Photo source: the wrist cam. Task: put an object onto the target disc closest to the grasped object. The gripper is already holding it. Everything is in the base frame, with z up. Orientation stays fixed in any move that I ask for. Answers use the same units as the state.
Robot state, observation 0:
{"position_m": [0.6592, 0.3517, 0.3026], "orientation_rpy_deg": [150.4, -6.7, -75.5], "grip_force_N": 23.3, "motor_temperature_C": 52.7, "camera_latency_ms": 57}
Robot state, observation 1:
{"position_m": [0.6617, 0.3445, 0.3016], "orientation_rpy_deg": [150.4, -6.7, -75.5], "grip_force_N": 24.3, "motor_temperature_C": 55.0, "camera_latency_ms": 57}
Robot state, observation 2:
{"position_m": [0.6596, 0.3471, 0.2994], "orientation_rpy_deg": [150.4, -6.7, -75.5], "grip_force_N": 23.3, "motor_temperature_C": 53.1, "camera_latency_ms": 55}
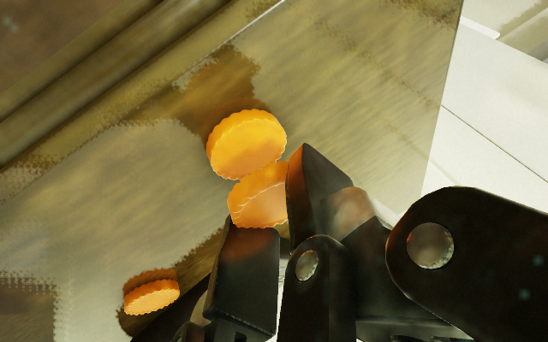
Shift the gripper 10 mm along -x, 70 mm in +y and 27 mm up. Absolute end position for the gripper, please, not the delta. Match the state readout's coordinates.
[0.6496, 0.4171, 0.3264]
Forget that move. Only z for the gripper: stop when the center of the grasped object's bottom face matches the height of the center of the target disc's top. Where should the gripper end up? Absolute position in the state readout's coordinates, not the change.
[0.6596, 0.3471, 0.2788]
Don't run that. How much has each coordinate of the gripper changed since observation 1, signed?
[-0.0021, 0.0026, -0.0022]
